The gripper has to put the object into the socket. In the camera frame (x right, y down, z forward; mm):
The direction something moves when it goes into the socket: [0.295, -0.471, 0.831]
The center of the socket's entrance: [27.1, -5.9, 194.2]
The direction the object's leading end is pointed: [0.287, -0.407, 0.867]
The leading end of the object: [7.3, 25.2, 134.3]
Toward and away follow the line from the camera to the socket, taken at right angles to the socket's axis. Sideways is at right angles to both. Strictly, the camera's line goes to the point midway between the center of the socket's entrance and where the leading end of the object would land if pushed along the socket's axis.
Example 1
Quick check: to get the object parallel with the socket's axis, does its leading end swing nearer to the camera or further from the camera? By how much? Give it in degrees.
4 deg nearer
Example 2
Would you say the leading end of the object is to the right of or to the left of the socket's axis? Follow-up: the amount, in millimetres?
0.3 mm right
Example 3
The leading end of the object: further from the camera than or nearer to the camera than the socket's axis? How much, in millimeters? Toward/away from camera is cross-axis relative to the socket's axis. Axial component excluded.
2.7 mm nearer
